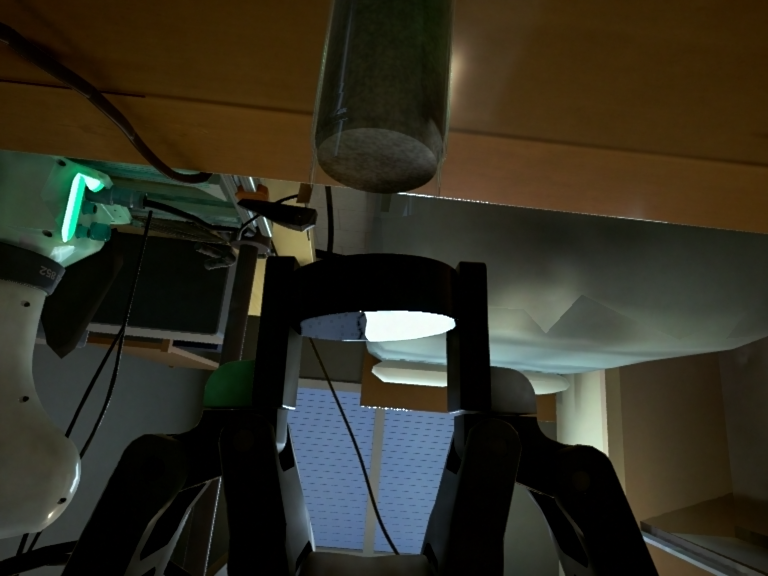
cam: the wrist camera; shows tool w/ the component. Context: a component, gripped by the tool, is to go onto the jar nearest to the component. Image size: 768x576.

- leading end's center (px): (373, 280)
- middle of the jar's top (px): (377, 164)
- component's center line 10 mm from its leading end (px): (374, 317)
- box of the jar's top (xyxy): [316, 128, 437, 193]
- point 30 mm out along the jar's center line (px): (367, 257)
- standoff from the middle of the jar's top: 38.7 mm
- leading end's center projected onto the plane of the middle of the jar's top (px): (386, 153)
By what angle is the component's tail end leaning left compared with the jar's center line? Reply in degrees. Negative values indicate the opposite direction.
-7
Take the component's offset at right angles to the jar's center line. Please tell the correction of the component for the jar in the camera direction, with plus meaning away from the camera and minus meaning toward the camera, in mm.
+6.7 mm
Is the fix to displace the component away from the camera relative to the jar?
Yes
